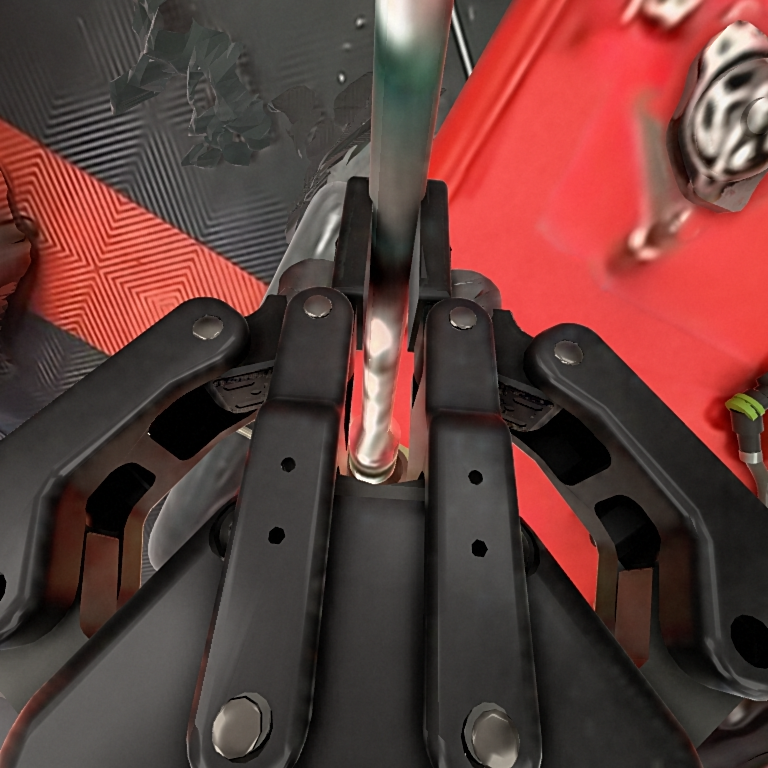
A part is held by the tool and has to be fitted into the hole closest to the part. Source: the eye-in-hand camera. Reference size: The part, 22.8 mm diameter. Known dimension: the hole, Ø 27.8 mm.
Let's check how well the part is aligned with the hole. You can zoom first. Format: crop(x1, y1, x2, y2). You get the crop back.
crop(320, 350, 520, 550)
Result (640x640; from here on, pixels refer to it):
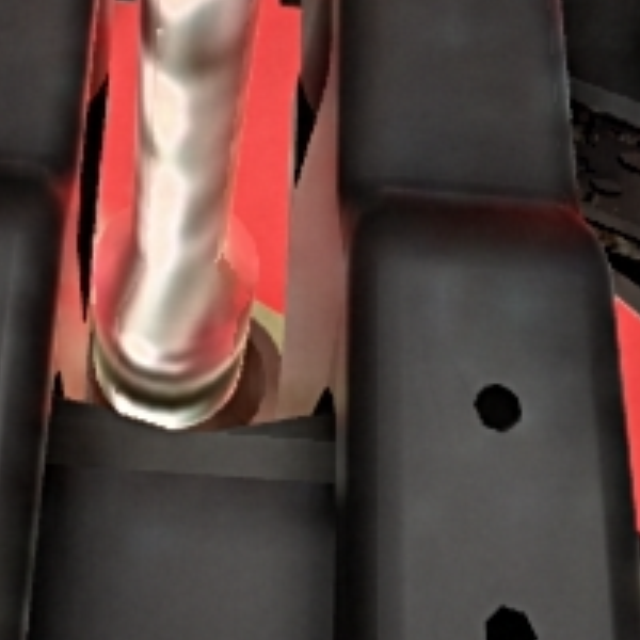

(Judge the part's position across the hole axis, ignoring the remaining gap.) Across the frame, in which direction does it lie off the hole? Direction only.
left

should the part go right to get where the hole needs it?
yes

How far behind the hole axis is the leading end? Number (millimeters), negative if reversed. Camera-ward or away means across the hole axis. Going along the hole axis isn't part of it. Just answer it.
1

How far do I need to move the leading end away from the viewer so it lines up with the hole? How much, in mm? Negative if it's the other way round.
-1

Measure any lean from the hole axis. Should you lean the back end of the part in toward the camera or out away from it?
away

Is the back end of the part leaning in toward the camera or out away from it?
toward

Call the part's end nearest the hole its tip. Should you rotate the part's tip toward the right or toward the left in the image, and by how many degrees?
Toward the right, 4°
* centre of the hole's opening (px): (178, 378)
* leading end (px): (167, 359)
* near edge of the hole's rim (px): (181, 456)
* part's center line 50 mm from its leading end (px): (184, 178)
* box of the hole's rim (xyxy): [90, 307, 265, 456]
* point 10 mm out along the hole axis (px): (177, 340)
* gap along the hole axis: 4 mm
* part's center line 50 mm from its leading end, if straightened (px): (158, 135)
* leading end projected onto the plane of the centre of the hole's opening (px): (168, 375)
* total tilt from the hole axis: 9°
